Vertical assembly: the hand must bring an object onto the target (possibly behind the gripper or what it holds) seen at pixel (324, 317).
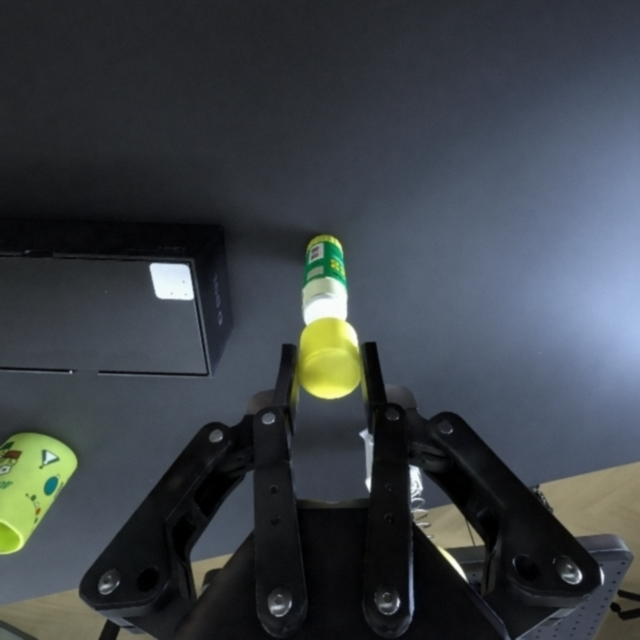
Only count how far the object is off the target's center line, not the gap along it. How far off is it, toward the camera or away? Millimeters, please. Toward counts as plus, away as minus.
-3.9 mm
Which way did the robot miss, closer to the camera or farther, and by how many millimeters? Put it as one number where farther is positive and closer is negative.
+3.9 mm
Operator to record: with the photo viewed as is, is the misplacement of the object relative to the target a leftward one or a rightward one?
Rightward
